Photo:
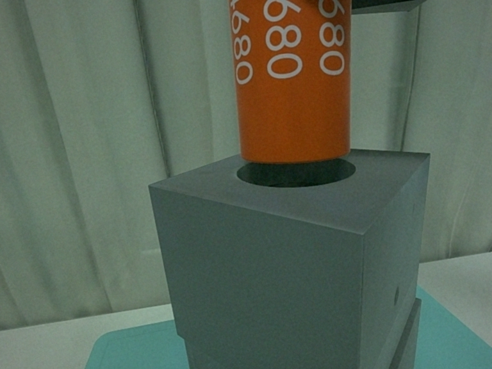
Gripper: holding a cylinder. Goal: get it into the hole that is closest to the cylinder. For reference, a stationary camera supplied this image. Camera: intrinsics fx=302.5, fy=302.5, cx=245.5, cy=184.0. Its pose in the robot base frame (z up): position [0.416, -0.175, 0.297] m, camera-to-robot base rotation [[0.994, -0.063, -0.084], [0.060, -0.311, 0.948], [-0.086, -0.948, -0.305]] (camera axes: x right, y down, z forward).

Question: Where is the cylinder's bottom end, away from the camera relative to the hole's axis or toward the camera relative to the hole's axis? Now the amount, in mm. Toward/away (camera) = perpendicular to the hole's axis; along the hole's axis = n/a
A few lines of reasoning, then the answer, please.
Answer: Bottom at (294, 154), hole at (294, 168)
Gap along the axis ≈ 6.5 mm
Pushed straight in, it lands at (294, 168)
Its miss has a component of 0.1 px away from the camera
Scale that way ≈ 0.6 px/mm
Offset = 0.1 / 0.6 = 0.2 mm
=> away, 0.2 mm
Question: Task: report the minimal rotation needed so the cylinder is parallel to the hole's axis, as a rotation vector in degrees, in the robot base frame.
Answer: [4, 0, 0]
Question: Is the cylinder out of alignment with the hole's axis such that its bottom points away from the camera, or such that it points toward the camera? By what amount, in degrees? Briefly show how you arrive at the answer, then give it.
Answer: If it were straight, the cylinder would be seen about 77° from end-on
It's seen about 81° from end-on
Its rear end leans 81 - 77 = 4° away from the camera, so its bottom points toward the camera
=> toward, 4°
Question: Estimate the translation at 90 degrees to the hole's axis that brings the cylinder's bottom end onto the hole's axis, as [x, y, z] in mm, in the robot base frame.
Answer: [-0.1, -0.2, 0.0]
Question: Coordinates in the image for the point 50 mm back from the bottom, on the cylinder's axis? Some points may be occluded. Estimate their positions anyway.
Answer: (289, 27)
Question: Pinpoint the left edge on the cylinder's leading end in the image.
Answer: (241, 156)
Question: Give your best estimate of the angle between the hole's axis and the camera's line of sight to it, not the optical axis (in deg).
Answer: 75°
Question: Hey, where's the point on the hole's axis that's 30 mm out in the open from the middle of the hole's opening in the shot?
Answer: (291, 97)
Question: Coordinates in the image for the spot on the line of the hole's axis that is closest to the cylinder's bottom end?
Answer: (293, 154)
